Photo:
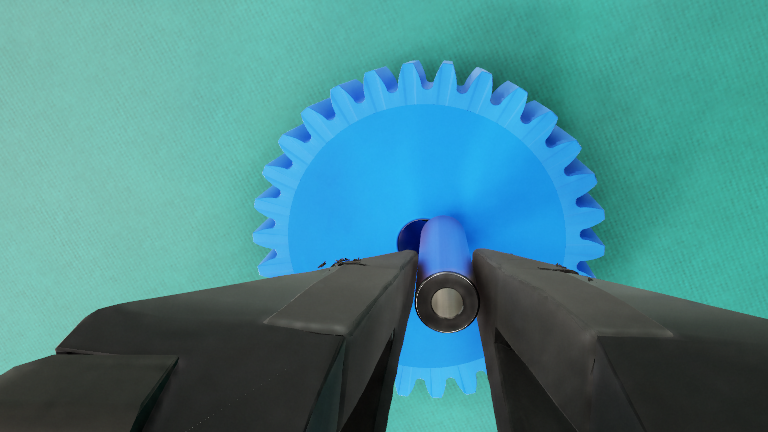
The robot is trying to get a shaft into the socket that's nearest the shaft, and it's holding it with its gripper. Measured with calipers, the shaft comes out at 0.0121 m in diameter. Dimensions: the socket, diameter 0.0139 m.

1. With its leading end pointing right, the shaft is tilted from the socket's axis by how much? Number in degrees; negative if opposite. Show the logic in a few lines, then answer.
Leading end at (443, 236)
50 mm back along its center line: (446, 297)
If it were straight, that would be at (440, 316)
The difference has a component of 4.7 px right
At about 5.29 px/mm, that's 4.7 / 5.29 = 0.9 mm
Its tail end leans asin(0.9 / 50) = 1° that way, so its leading end points left
Answer: -1

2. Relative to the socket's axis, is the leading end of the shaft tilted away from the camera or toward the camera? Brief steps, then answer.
If it were straight, the shaft would be seen about 18° from end-on
It's seen about 13° from end-on
Its tail end leans 18 - 13 = 5° toward the camera, so its leading end points away from the camera
Answer: away

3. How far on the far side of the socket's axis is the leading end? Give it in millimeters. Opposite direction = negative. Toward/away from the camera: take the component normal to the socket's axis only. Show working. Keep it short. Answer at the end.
Leading end at (443, 236), socket at (423, 244)
Gap along the axis ≈ 1.8 mm
Pushed straight in, it lands at (443, 234)
Its miss has a component of 11.2 px toward the camera
Scale that way ≈ 3.45 px/mm
Offset = 11.2 / 3.45 = 3.2 mm
Answer: -3.2
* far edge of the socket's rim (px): (421, 268)
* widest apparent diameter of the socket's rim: 50 px
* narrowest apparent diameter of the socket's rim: 47 px
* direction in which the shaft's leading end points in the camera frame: [0.08, -0.19, 0.98]
